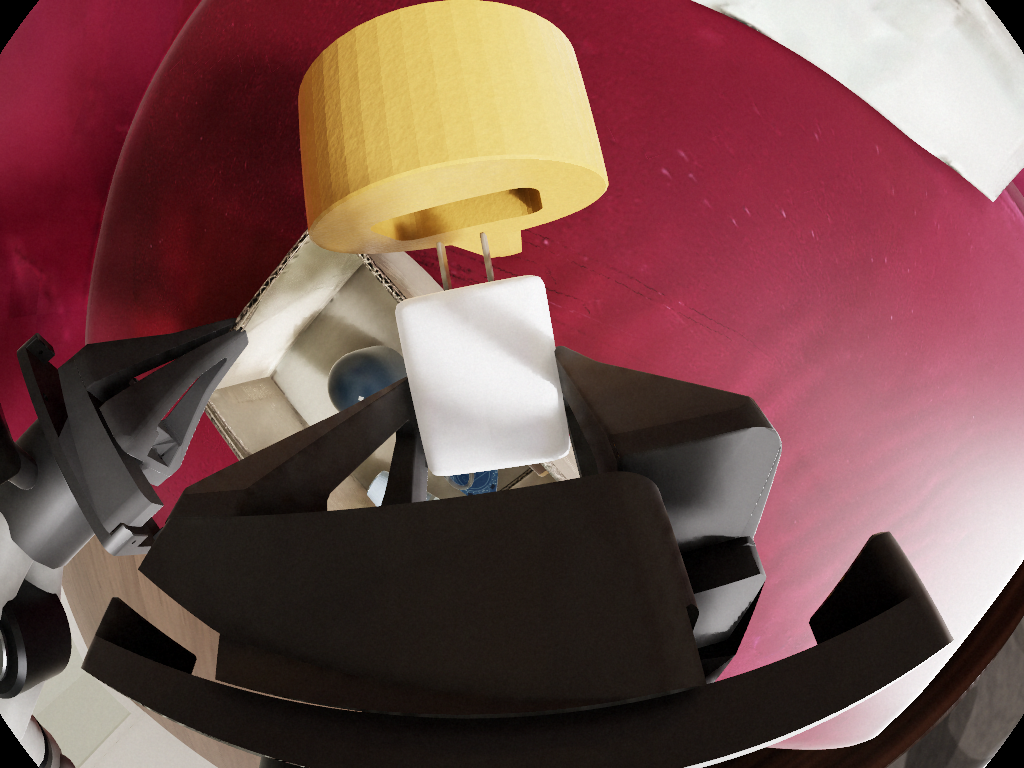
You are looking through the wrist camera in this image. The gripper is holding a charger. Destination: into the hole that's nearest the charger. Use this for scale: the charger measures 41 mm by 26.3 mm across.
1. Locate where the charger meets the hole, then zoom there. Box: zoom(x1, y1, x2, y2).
zoom(240, 110, 680, 550)
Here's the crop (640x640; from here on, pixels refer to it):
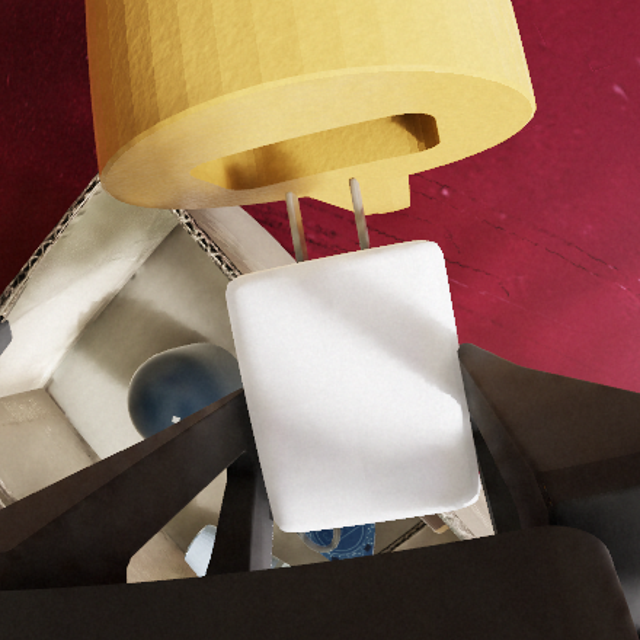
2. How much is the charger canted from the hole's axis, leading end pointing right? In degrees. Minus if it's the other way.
0
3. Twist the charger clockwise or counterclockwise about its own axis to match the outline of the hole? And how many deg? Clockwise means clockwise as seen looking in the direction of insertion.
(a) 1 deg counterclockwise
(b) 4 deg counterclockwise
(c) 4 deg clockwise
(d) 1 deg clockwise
b
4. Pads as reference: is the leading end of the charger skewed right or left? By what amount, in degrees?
Right, 1 deg
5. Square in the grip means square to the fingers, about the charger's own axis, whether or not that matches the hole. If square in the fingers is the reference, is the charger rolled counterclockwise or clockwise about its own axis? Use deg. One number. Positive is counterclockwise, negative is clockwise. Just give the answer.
-1
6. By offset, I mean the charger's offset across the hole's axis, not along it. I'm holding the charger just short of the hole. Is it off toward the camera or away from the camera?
It's off away from the camera.
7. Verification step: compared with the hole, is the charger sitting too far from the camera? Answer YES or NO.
YES
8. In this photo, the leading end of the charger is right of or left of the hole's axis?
Left
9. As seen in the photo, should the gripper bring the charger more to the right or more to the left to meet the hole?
It should bring it more to the right.
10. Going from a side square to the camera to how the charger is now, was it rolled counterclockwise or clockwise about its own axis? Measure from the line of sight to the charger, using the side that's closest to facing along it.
Counterclockwise
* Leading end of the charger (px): (321, 186)
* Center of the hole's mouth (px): (320, 155)
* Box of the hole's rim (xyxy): [176, 107, 441, 193]
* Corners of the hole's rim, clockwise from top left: (176, 171), (433, 107), (441, 148), (239, 193)
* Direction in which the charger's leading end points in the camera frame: [-0.17, -0.97, -0.16]
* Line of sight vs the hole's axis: 76 deg
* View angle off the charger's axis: 78 deg
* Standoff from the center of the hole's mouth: 5.8 mm
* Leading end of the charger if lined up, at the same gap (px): (325, 183)
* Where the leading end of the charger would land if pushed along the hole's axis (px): (317, 158)
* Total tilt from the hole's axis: 0 deg
